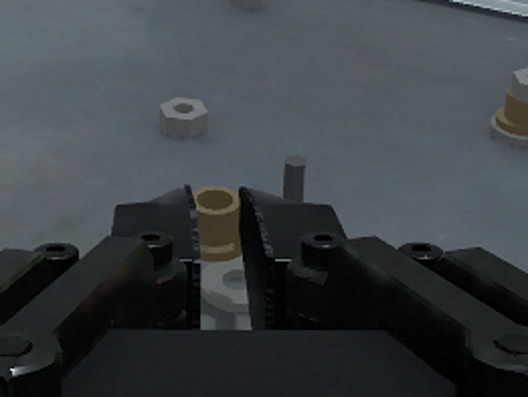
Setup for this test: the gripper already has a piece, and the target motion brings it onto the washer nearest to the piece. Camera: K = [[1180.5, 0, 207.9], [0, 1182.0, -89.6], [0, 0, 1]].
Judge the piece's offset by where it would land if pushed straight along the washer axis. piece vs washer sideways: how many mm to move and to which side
5.2 mm, right
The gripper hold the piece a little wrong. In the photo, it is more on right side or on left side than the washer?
Left side
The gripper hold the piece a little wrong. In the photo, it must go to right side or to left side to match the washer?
Right side
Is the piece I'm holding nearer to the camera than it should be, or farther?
It's nearer than it should be.
